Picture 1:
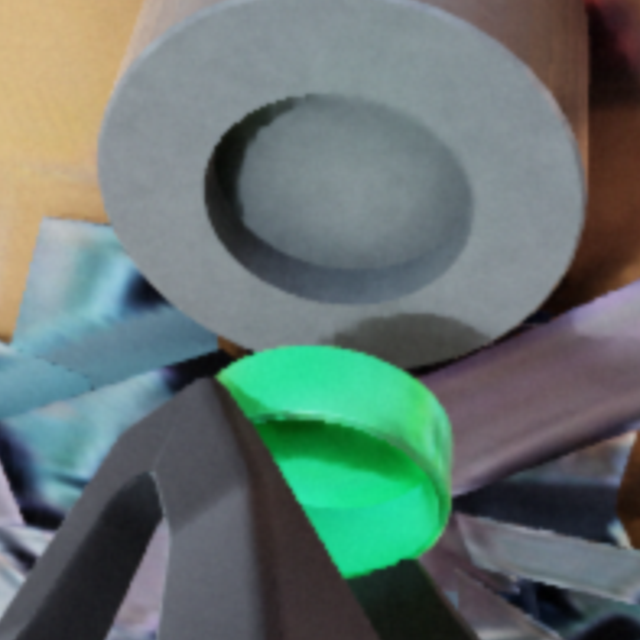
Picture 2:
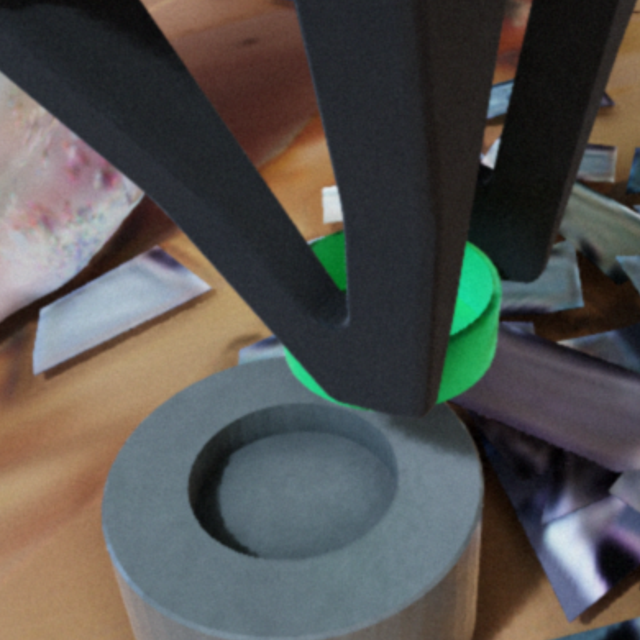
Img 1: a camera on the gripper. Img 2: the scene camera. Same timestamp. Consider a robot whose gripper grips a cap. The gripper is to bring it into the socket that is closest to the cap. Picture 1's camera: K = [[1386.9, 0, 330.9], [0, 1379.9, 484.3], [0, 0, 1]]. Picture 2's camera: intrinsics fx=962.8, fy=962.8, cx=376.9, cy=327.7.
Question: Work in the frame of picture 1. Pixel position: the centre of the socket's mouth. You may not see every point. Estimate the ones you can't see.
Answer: [337, 207]
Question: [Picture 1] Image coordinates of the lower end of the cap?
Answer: [325, 427]
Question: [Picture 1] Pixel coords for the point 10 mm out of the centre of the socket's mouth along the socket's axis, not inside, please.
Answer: [326, 267]
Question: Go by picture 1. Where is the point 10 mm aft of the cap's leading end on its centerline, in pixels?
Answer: [314, 495]
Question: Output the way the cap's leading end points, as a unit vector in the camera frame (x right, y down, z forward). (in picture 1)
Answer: [0.12, -0.78, 0.61]
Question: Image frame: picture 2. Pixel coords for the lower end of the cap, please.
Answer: [389, 345]
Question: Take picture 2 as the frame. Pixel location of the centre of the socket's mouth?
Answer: [293, 474]
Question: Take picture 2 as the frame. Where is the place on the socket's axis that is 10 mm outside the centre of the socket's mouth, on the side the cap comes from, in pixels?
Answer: [288, 426]
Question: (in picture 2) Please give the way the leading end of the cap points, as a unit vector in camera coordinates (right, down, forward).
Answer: [0.03, 0.78, 0.62]
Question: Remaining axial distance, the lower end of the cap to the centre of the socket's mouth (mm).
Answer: 20.0 mm
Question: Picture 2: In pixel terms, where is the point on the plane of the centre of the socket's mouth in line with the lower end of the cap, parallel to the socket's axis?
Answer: [392, 445]
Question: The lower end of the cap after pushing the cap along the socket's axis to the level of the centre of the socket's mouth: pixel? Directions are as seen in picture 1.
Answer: [345, 306]
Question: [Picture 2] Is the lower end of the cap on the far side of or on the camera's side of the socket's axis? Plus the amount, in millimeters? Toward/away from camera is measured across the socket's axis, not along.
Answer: Far side, 4.5 mm
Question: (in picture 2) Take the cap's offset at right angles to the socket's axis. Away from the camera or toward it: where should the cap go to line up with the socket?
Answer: Toward it
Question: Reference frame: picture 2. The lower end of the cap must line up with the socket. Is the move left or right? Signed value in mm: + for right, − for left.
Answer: -15.1
